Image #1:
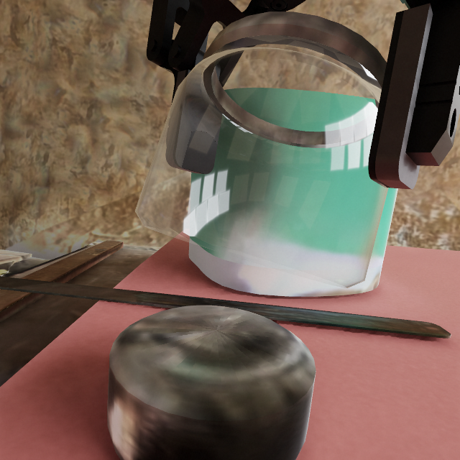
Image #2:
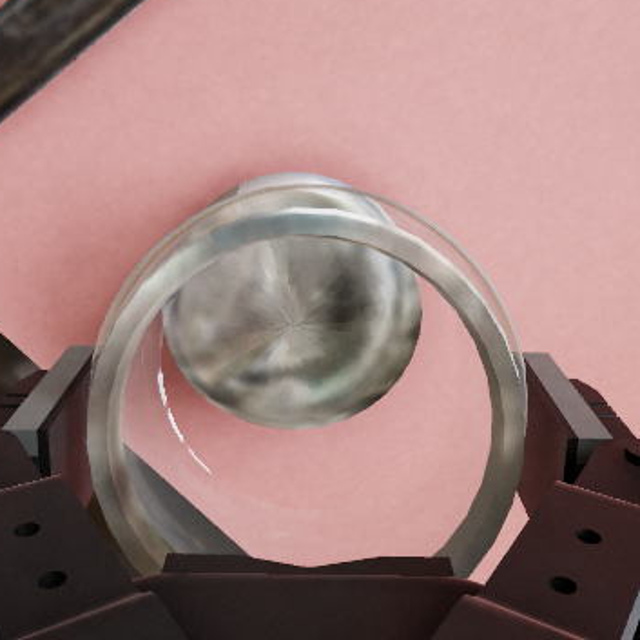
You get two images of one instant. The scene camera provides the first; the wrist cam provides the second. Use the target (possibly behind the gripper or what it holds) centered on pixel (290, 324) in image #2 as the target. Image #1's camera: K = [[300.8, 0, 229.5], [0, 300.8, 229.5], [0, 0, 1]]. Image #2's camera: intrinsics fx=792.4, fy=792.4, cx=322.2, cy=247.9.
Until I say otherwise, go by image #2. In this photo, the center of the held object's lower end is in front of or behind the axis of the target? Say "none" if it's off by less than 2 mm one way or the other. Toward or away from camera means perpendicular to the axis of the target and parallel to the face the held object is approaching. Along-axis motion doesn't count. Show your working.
Image #2: leading end at (311, 361), target at (290, 324)
Image #1: leading end at (243, 257), target at (216, 330)
Let g be the gap along the axis, d the offset away from image #2's camera, and s the offset to the right in image #2
s ≈ 5.7 mm
In image #2 it looks 7.9 mm out along the axis: 0.42 g + 0.91 d - 0.03 s = 7.9
In image #1 it looks 24.2 mm out along the axis: 0.9 g - 0.31 d - 0.31 s = 24.2
Solving: g = 27.5 mm, d = -3.8 mm
=> in front
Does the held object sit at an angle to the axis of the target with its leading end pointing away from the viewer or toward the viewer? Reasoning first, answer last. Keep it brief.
If it were straight, the held object would be seen about 27° from end-on
It's seen about 10° from end-on
Its back end leans 27 - 10 = 17° toward the viewer, so its leading end points away from the viewer
=> away
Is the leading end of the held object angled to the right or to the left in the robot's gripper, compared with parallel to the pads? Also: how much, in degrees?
right, 1°
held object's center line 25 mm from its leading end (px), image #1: (263, 188)
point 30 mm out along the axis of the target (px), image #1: (224, 248)
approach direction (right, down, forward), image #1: [-0.09, 0.99, 0.13]
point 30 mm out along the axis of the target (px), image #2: (284, 379)
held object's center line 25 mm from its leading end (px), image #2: (309, 383)
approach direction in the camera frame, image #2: [0.00, -0.33, 0.95]
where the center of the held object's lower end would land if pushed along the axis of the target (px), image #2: (313, 312)
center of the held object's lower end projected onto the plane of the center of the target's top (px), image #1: (235, 334)
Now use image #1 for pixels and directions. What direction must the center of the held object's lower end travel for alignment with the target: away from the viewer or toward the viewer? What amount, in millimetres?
away, 1.2 mm
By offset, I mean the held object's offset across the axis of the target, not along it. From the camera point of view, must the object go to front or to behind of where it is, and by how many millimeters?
To behind, 1.2 mm
